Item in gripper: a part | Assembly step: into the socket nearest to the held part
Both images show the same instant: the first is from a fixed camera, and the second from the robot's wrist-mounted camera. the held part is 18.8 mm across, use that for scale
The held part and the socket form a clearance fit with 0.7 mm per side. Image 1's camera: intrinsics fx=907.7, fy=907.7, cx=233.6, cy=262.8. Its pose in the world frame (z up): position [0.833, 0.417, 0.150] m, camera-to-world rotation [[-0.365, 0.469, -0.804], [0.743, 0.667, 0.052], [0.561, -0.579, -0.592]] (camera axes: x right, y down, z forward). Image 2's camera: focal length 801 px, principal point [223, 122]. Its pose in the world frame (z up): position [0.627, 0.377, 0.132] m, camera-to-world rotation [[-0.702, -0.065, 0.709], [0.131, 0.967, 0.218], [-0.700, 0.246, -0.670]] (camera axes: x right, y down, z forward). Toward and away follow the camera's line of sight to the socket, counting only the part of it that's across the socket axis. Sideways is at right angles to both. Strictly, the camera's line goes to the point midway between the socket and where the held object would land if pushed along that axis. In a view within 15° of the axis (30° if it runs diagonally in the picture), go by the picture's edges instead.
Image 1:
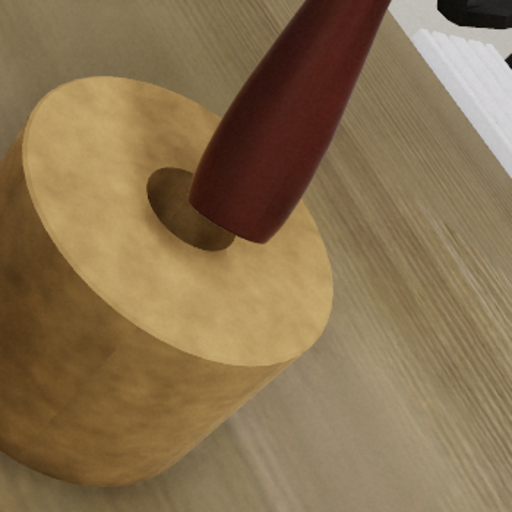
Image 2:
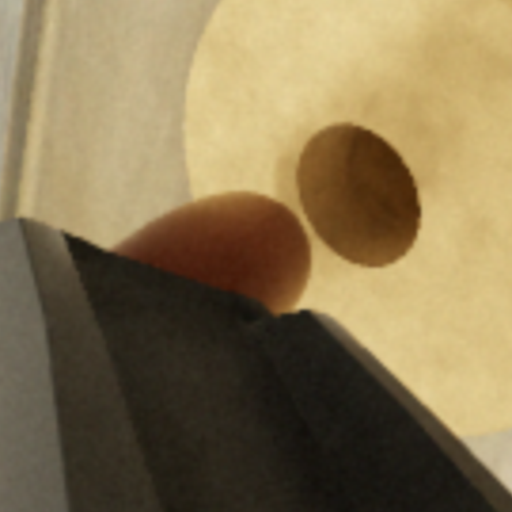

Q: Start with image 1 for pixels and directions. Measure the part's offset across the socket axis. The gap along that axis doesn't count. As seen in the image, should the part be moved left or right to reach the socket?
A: Left
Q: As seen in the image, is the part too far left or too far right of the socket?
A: Too far right
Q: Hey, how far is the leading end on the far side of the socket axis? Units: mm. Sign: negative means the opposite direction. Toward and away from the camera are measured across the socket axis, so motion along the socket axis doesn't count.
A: -10.3
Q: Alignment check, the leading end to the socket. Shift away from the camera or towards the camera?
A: Away
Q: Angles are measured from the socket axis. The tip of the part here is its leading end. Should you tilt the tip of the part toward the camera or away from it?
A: away
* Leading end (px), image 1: [226, 221]
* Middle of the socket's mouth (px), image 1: [192, 208]
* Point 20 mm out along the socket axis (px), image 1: [252, 139]
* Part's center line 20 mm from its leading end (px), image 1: [282, 122]
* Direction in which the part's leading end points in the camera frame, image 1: [-0.49, 0.85, 0.21]
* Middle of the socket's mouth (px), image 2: [354, 196]
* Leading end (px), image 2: [255, 252]
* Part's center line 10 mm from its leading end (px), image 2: [230, 267]
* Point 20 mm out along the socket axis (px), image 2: [255, 248]
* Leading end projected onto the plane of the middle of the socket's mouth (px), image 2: [301, 228]
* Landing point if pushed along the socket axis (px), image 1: [195, 255]
